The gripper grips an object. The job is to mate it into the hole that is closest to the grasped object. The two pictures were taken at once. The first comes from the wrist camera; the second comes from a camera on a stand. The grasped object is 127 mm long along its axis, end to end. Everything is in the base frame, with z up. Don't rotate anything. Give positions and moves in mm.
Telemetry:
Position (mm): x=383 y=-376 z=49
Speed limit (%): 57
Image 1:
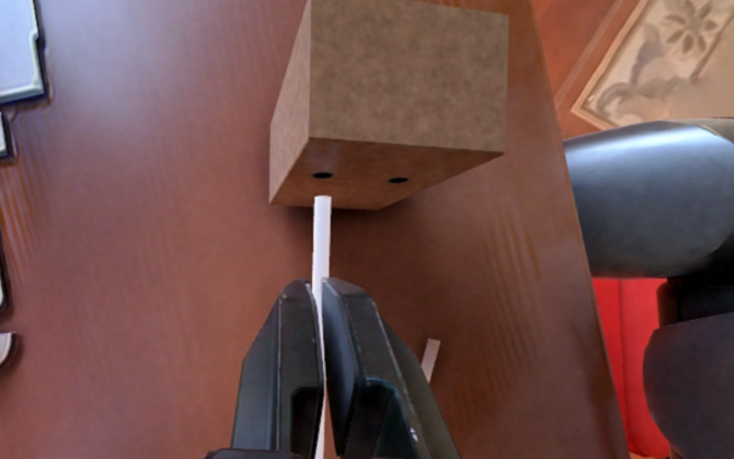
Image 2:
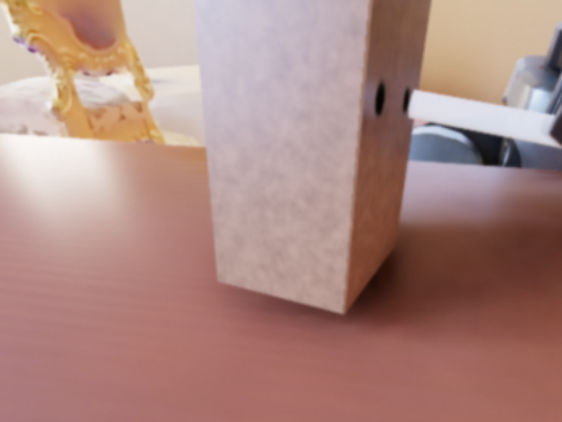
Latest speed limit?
57%
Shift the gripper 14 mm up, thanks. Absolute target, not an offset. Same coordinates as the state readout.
x=383 y=-376 z=63
